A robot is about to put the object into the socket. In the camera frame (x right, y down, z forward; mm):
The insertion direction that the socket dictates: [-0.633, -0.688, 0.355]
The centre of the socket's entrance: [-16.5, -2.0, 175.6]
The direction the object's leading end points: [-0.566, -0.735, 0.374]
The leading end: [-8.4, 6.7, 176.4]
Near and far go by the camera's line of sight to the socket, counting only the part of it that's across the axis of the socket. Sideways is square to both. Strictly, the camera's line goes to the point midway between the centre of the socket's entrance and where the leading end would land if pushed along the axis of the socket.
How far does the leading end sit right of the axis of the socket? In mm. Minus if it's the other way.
0.3
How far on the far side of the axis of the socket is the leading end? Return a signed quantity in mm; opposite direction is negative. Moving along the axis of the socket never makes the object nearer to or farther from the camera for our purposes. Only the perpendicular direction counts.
4.9
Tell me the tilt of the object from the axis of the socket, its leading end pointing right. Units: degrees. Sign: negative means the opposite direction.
5
